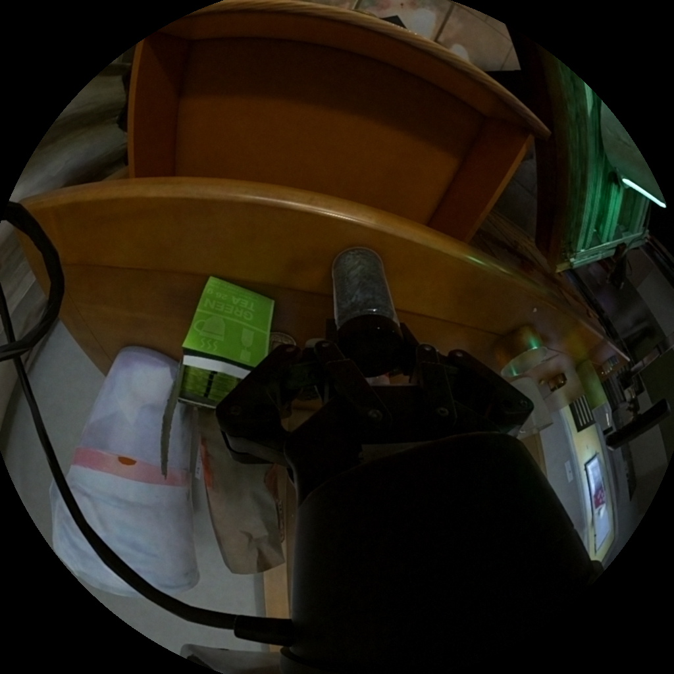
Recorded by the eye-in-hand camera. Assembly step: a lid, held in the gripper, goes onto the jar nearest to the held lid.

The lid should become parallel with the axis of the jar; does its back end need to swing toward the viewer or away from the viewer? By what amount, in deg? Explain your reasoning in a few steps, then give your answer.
Leading end at (368, 341)
10 mm back along its center line: (370, 352)
If it were straight, that would be at (370, 354)
The difference has a component of 1.7 px toward the viewer
At about 0.86 px/mm, that's 1.7 / 0.86 = 2.0 mm
Its back end leans asin(2.0 / 10) = 12° that way, so its leading end points away from the viewer
=> away, 12°
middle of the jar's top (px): (367, 333)
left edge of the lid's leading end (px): (334, 346)
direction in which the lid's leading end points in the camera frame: [-0.01, -0.67, 0.75]
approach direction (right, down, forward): [-0.04, -0.80, 0.60]
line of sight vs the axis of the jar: 53°
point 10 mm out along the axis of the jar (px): (369, 345)
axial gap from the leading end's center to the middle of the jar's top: 6.7 mm
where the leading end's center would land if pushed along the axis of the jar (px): (367, 333)
